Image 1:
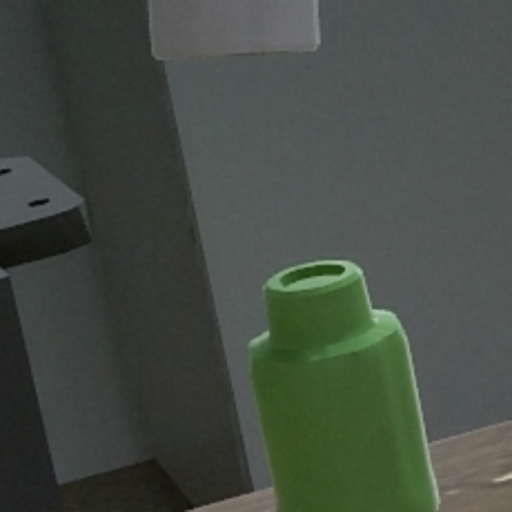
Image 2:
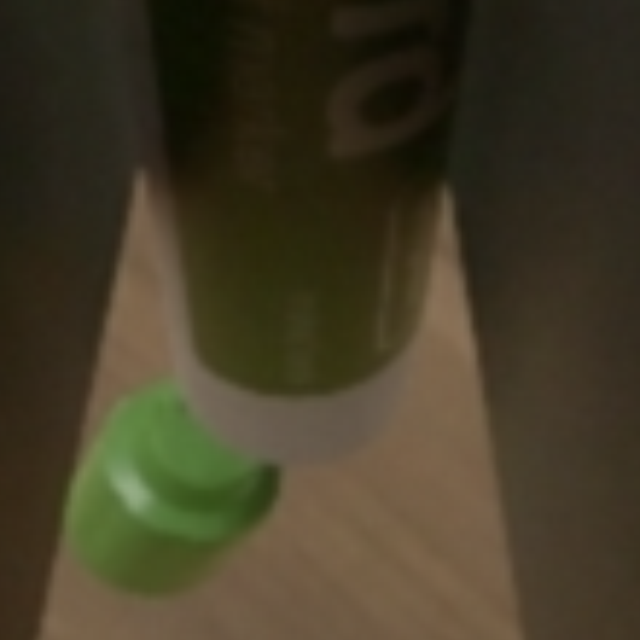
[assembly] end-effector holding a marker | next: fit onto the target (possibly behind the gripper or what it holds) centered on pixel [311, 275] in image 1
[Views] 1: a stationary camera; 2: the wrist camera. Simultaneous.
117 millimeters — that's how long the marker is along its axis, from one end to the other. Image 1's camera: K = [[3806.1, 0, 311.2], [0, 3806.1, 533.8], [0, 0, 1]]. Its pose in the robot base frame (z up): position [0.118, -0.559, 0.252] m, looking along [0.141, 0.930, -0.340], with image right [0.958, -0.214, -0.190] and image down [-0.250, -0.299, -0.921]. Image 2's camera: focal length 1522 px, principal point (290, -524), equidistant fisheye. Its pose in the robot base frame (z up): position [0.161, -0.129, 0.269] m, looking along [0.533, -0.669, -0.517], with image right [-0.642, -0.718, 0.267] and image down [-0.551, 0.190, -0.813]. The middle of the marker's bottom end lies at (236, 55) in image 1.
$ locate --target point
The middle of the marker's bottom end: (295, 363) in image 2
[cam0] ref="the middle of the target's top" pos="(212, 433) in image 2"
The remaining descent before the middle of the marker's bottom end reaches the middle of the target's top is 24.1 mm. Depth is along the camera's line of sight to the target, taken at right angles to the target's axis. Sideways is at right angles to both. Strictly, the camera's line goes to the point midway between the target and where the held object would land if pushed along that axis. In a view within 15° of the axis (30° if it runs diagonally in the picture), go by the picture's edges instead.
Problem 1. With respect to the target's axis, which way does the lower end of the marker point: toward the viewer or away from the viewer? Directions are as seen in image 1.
Toward
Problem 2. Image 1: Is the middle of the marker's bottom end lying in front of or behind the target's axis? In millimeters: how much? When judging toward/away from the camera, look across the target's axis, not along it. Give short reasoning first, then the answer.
Image 1: lower end at (236, 55), target at (311, 275)
Image 2: lower end at (295, 363), target at (212, 433)
Let g be the gap along the axis, d the offset away from image 1's camera, and s the offset to the right in image 1
s ≈ -3.1 mm
In image 1 it looks 23.5 mm out along the axis: 0.96 g + 0.28 d = 23.5
In image 2 it looks 7.7 mm out along the axis: 0.42 g - 0.8 d + 0.43 s = 7.7
Solving: g = 24.1 mm, d = 1.4 mm
So: 1.4 mm behind
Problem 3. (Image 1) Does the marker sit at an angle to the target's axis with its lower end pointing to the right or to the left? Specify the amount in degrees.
8° left
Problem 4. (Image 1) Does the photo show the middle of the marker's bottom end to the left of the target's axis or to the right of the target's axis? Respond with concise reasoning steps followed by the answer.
Lower end at (236, 55), target at (311, 275)
Gap along the axis ≈ 24.1 mm
Pushed straight on, it lands at (281, 278)
Its miss has a component of 29.5 px to the left
Scale that way ≈ 9.62 px/mm
Offset = 29.5 / 9.62 = 3.1 mm
So: Left
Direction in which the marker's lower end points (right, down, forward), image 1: [0.06, 0.99, 0.11]
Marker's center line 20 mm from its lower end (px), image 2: (294, 238)
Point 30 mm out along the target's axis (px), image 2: (309, 290)
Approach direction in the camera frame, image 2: [-0.27, 0.81, 0.52]
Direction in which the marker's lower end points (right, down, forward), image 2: [0.00, 0.84, 0.54]
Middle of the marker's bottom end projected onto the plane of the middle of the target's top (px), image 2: (218, 467)
